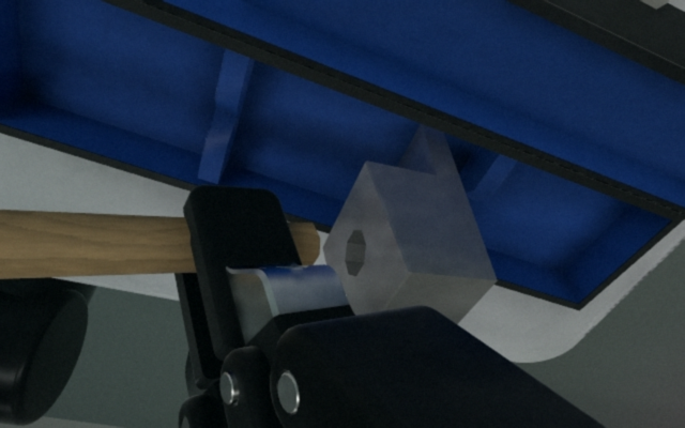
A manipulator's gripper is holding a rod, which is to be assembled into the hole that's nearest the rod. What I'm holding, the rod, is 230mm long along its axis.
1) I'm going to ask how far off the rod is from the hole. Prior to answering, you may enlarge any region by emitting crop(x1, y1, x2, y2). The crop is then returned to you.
crop(280, 180, 400, 300)
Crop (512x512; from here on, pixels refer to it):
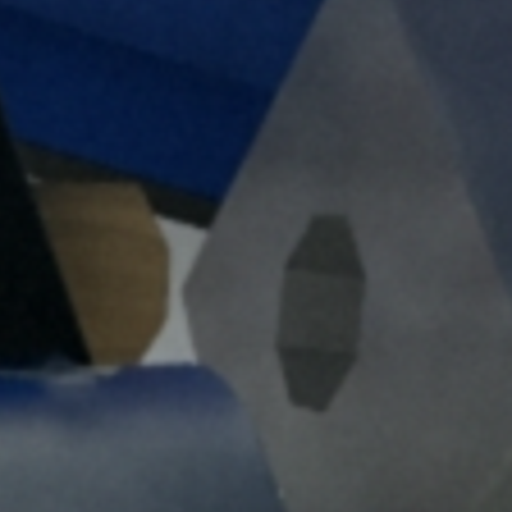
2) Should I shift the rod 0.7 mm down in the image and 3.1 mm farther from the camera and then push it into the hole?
Not yet. Swing the rod's tail end 5.3 degrees up in the image and 13.9 degrees farther from the camera, pivoting on its leading end. Then make that move, and push it straight in.
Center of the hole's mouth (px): (318, 312)
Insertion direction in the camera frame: [0.91, 0.14, 0.39]
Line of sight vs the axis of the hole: 64.8 degrees
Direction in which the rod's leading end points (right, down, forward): [0.80, 0.05, 0.60]
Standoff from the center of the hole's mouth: 15.2 mm
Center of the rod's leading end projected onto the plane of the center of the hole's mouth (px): (339, 304)
